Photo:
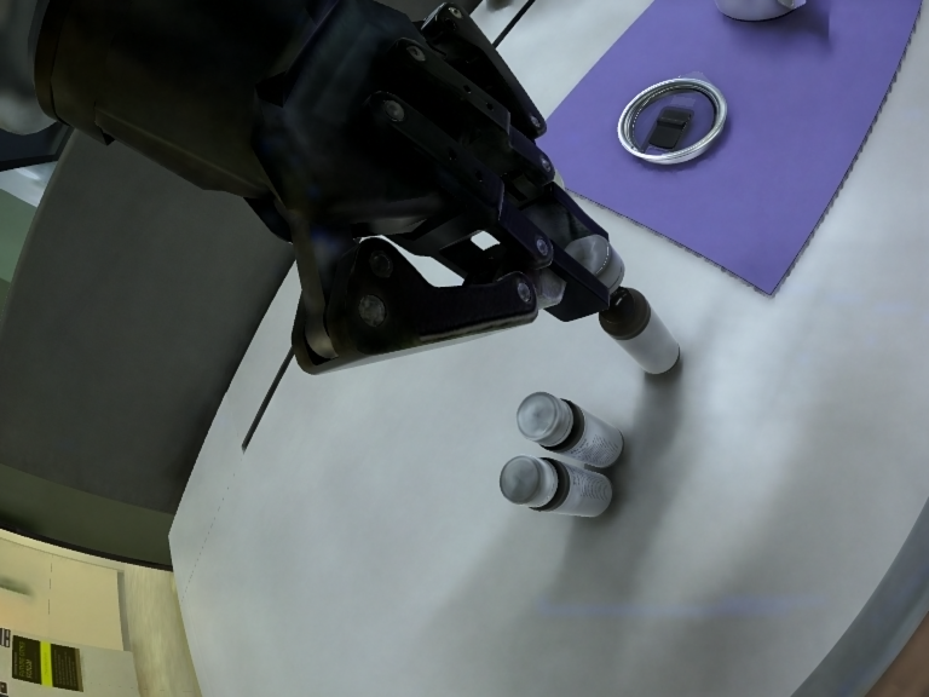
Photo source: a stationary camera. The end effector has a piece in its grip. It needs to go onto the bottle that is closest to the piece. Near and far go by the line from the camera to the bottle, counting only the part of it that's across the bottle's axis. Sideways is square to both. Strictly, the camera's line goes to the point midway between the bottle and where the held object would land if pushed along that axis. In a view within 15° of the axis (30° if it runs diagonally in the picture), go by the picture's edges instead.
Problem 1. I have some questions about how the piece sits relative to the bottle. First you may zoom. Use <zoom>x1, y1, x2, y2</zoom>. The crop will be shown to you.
<zoom>540, 230, 680, 370</zoom>
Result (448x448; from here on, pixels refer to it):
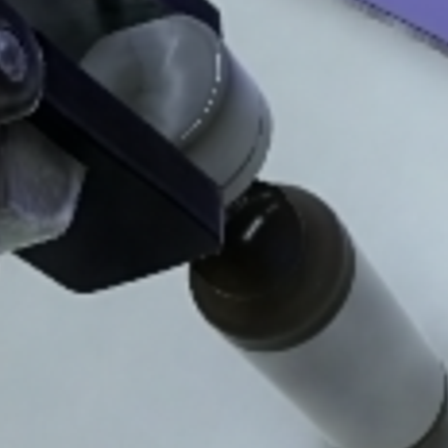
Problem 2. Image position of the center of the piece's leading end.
[191, 144]
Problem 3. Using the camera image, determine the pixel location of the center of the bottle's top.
[238, 231]
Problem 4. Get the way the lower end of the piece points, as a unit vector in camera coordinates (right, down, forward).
[0.63, 0.35, 0.69]
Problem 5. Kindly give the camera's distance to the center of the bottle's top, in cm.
19.7 cm
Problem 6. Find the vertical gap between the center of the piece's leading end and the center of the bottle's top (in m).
0.0256
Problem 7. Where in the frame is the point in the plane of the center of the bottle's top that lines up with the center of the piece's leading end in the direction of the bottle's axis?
[270, 235]
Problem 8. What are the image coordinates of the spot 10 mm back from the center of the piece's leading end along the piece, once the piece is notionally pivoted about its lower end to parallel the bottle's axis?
[154, 102]
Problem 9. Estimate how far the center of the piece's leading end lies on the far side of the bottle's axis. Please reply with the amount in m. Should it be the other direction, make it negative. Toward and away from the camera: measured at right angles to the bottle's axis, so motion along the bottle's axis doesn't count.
-0.0040
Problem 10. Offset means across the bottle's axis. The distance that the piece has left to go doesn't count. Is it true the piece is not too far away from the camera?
Yes
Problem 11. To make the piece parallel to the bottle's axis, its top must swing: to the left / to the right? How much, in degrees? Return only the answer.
0.5° left
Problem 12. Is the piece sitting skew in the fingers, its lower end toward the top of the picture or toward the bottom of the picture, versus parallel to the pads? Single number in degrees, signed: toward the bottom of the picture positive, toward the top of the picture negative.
-0.2
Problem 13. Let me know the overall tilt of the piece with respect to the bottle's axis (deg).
0.6
